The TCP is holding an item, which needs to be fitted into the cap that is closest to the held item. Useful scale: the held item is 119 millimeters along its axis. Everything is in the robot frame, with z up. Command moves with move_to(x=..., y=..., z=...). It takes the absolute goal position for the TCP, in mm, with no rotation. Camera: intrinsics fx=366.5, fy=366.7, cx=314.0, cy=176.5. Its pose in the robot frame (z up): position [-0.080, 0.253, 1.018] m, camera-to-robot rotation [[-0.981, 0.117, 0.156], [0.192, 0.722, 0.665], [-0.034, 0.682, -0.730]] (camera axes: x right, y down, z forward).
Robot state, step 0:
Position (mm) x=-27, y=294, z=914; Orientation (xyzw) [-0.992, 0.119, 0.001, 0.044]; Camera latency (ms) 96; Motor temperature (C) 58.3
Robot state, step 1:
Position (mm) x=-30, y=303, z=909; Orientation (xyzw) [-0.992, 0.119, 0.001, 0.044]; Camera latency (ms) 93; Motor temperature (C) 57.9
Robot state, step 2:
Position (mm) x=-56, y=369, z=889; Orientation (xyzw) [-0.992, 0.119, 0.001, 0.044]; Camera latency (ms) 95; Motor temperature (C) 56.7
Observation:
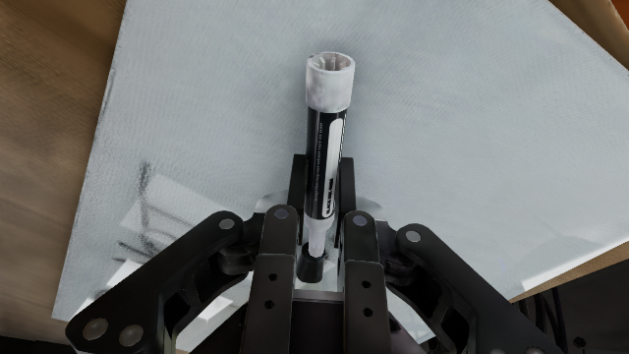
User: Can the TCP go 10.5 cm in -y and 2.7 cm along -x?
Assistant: move_to(x=-83, y=264, z=889)
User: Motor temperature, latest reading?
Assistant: 56.7 C
